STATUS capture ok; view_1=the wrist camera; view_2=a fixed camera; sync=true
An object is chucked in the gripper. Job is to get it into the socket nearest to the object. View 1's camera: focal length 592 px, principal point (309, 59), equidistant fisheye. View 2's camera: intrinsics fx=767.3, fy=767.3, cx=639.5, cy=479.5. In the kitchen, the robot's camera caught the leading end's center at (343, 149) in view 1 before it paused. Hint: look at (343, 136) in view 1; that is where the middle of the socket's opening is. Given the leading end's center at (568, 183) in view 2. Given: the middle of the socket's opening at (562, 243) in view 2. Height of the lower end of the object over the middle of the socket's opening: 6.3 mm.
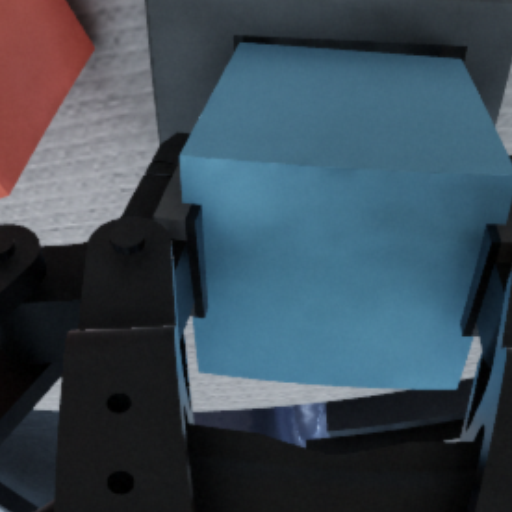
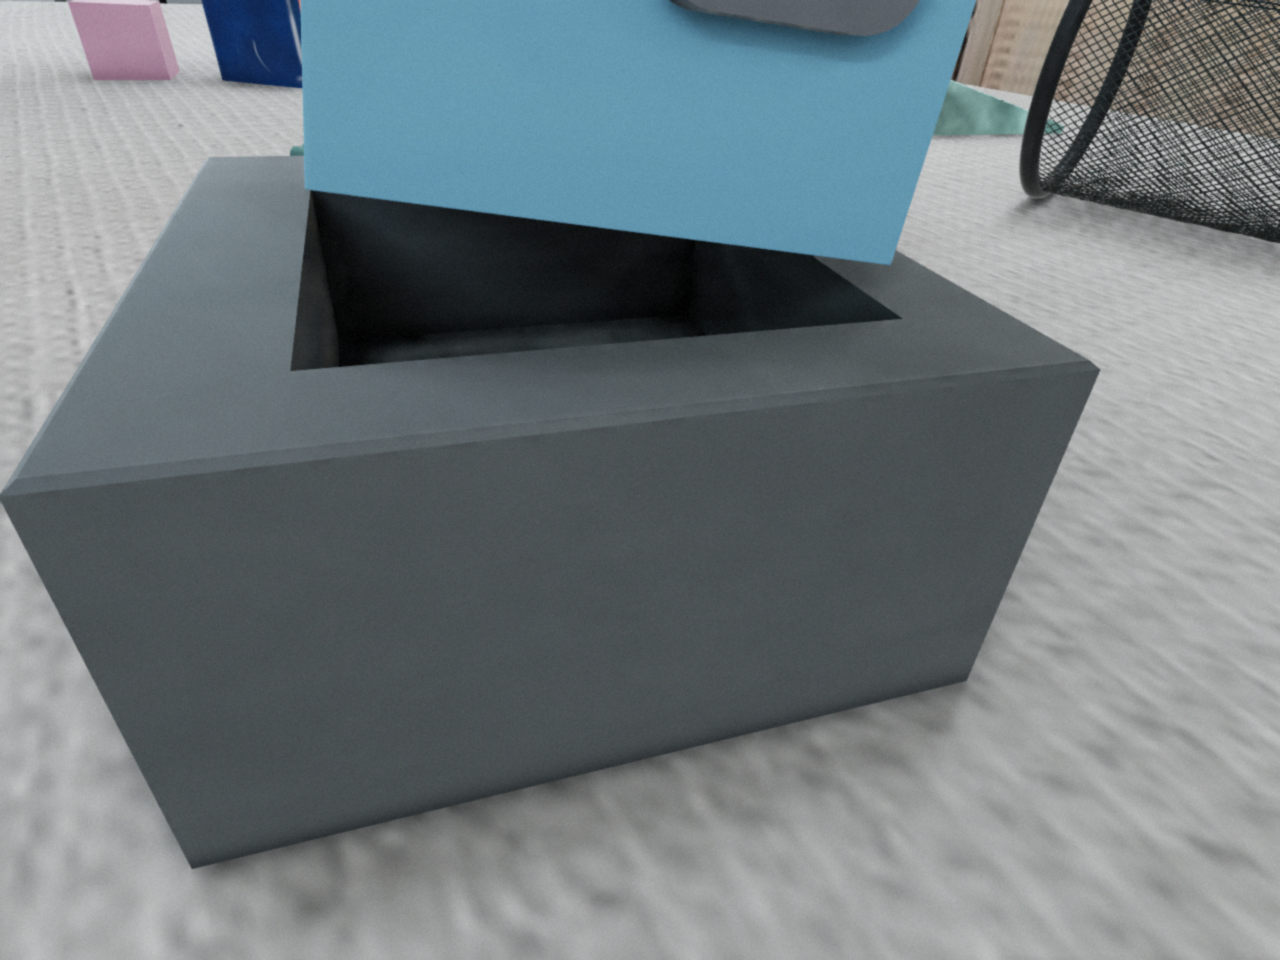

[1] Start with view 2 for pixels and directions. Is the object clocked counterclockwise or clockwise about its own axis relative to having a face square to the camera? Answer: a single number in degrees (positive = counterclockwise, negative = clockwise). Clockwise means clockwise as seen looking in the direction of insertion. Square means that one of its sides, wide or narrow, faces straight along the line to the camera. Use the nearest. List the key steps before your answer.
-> Across its leading end, its midline runs from (314, 145) to (771, 213)
Square to the camera, that would run from (325, 139) to (791, 223)
So it's rolled about 15° counterclockwise
Answer: 15
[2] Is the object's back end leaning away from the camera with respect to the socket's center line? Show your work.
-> Leading end at (568, 183)
10 mm back along its center line: (581, 80)
If it were straight, that would be at (567, 79)
The difference has a component of 1.6 px away from the camera
At about 1.38 px/mm, that's 1.6 / 1.38 = 1.2 mm
Its back end leans asin(1.2 / 10) = 7° that way, so its leading end points toward the camera
Answer: Yes
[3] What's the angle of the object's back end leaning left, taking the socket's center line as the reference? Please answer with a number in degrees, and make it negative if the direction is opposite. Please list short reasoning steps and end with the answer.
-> Leading end at (568, 183)
10 mm back along its center line: (581, 80)
If it were straight, that would be at (567, 79)
The difference has a component of 13.6 px right
At about 9.93 px/mm, that's 13.6 / 9.93 = 1.4 mm
Its back end leans asin(1.4 / 10) = 8° that way, so its leading end points left
Answer: -8
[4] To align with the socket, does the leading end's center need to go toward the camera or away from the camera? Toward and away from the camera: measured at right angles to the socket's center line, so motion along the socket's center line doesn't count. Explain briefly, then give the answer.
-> View 2: leading end at (568, 183), socket at (562, 243)
View 1: leading end at (343, 149), socket at (343, 136)
Let g be the gap along the axis, d the offset away from view 2's camera, and s the offset to the right in view 2
s ≈ 0.6 mm
In view 2 it looks 6.2 mm out along the axis: 0.95 g + 0.3 d = 6.2
In view 1 it looks -0.3 mm across the axis (right is positive): -0.93 d + 0.37 s = -0.3
Solving: g = 6.3 mm, d = 0.6 mm
Answer: Toward
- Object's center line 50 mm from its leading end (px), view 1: (337, 293)
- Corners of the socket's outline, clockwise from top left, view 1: (233, 35), (468, 44), (430, 214), (237, 210)
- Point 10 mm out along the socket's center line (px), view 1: (345, 162)
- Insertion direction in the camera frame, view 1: [-0.01, -0.49, 0.87]
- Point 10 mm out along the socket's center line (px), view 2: (561, 147)
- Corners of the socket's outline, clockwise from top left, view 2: (310, 188), (700, 178), (906, 318), (287, 371)
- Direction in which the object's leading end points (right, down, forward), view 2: [-0.18, 0.88, 0.45]
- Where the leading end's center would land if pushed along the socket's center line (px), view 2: (568, 241)
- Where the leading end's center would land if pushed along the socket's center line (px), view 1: (341, 133)
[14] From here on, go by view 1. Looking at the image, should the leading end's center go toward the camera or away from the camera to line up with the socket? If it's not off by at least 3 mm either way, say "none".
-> none
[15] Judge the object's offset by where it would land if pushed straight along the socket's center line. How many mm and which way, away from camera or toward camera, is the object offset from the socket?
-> 0.8 mm toward the camera.
